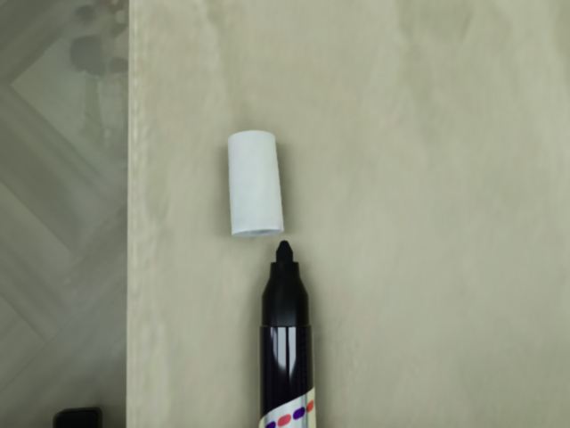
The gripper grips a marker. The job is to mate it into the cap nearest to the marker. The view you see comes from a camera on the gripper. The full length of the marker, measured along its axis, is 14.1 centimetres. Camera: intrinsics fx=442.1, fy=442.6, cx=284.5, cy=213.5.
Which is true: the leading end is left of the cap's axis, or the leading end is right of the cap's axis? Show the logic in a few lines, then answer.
Leading end at [284, 240], cap at [257, 233]
Gap along the axis ≈ 2.2 mm
Pushed straight in, it lands at [283, 232]
Its miss has a component of 25.6 px right
Scale that way ≈ 3.58 px/mm
Offset = 25.6 / 3.58 = 7.2 mm
Answer: right
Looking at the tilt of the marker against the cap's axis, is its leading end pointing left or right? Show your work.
Leading end at [284, 240]
30 mm back along its center line: [286, 351]
If it were straight, that would be at [292, 350]
The difference has a component of 6.9 px left
At about 3.71 px/mm, that's 6.9 / 3.71 = 1.9 mm
Its rear end leans asin(1.9 / 30) = 4° that way, so its leading end points right
Answer: right
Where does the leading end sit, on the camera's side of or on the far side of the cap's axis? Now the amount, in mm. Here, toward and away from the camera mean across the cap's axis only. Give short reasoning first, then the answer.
Leading end at [284, 240], cap at [257, 233]
Gap along the axis ≈ 2.2 mm
Pushed straight in, it lands at [283, 232]
Its miss has a component of 0.9 px away from the camera
Scale that way ≈ 0.45 px/mm
Offset = 0.9 / 0.45 = 2.0 mm
Answer: far side, 2.0 mm
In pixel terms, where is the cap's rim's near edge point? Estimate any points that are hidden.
[256, 229]
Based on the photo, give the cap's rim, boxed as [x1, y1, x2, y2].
[232, 229, 283, 236]
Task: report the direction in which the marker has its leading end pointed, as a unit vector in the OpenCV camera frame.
[-0.02, -0.98, 0.19]
